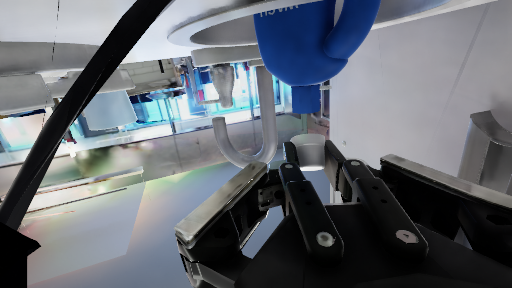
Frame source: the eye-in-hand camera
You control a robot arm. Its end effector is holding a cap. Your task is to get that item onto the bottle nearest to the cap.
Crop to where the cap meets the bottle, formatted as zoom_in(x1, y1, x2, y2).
zoom_in(260, 70, 370, 180)
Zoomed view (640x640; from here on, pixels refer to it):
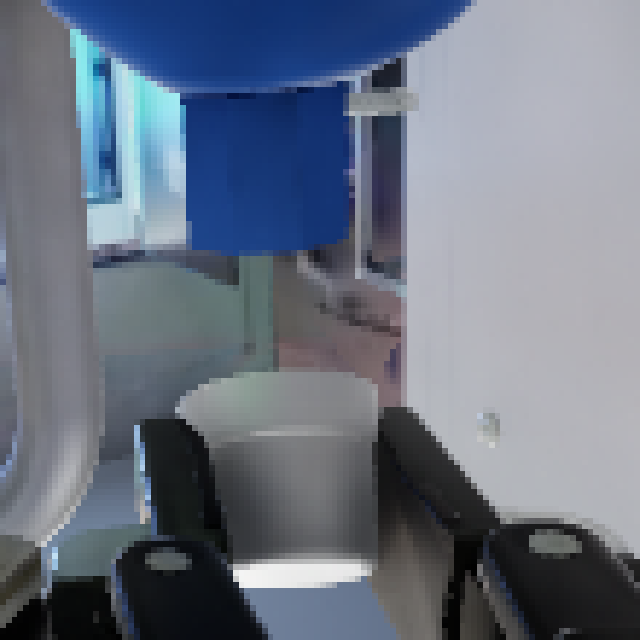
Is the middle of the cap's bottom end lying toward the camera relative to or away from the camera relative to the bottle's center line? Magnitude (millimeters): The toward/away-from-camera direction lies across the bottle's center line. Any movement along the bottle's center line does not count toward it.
Unclear from this view: probably between 5.0 mm toward and 9.0 mm away. I'd look again from closer, or from another side.
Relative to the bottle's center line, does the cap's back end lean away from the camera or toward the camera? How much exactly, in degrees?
toward, 36.3°
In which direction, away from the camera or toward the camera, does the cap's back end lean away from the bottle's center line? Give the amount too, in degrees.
toward, 36.3°
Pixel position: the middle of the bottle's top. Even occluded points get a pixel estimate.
(267, 236)
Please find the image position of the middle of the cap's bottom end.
(275, 399)
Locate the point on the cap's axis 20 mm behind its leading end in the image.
(288, 552)
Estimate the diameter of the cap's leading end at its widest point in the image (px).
201 px
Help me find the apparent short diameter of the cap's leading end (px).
56 px
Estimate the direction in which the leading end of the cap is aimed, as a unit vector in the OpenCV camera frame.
[-0.02, -0.96, 0.27]
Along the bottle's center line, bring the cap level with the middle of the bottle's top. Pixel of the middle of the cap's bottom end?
(269, 235)
